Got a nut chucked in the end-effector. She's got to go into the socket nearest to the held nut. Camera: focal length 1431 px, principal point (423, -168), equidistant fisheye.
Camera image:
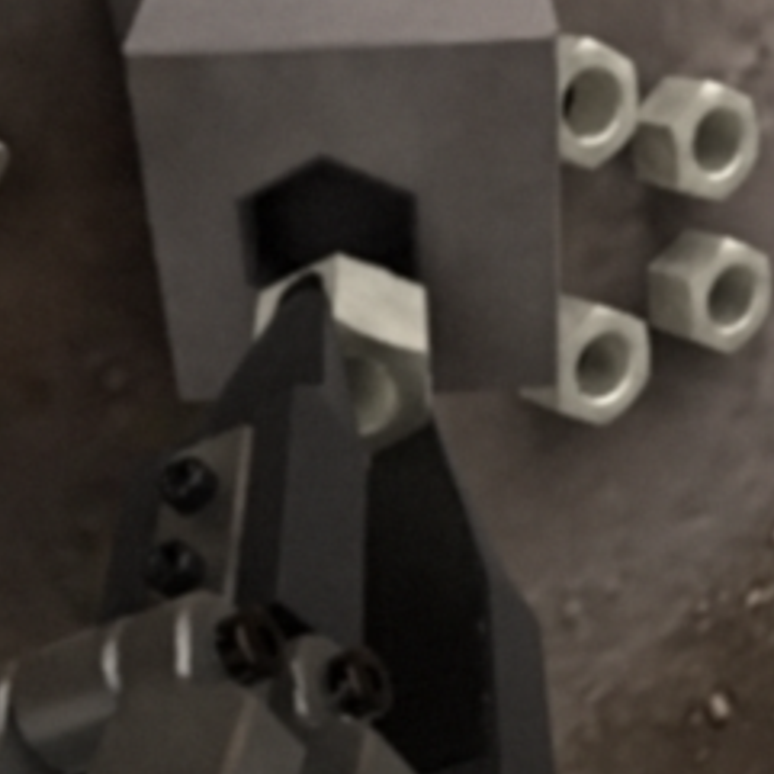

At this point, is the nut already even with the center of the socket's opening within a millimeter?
no
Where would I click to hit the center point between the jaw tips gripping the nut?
(353, 335)
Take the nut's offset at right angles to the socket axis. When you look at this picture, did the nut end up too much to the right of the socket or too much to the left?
right
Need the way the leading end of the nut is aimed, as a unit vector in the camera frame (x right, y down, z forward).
[-0.01, -0.35, 0.94]
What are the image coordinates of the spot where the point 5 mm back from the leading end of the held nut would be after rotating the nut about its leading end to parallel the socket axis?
(344, 344)
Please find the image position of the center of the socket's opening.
(329, 240)
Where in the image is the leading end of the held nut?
(345, 319)
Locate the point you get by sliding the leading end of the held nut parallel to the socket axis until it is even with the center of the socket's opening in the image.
(347, 293)
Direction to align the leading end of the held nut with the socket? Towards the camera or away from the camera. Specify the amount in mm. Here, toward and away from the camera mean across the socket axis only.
8.0 mm towards
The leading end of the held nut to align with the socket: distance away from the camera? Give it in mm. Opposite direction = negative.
-8.0
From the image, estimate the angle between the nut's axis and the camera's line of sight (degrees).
40
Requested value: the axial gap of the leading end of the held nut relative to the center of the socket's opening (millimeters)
5.5
